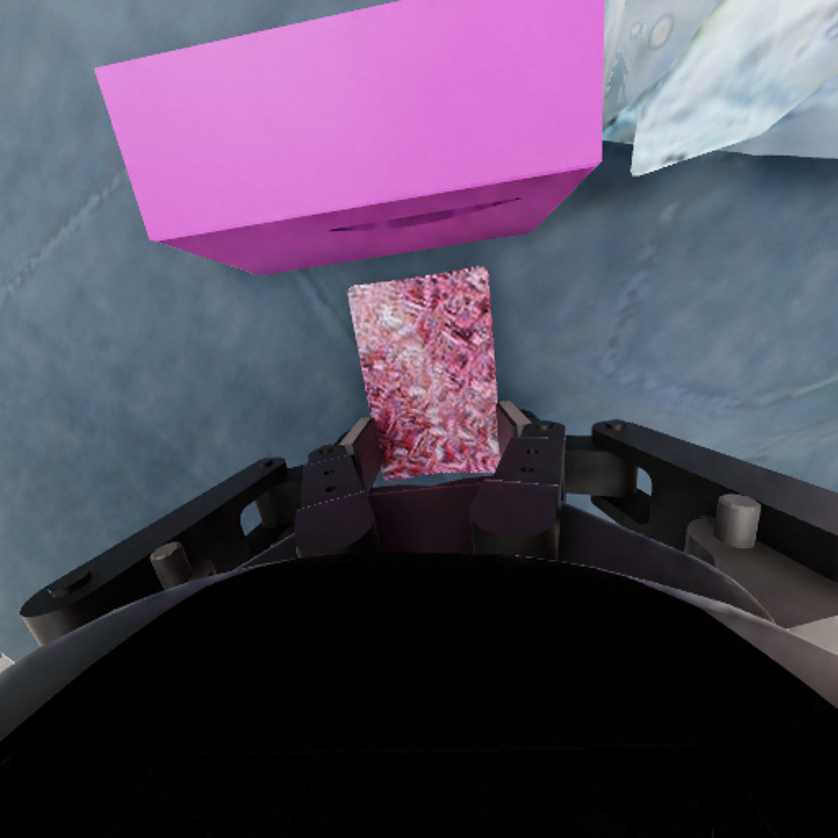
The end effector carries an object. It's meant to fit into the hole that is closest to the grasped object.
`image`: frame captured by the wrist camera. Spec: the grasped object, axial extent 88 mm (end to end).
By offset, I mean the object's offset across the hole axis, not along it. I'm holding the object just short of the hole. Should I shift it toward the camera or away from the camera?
I should shift it toward the camera.
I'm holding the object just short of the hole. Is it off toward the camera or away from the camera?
It's off away from the camera.
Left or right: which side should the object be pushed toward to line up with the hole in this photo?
right
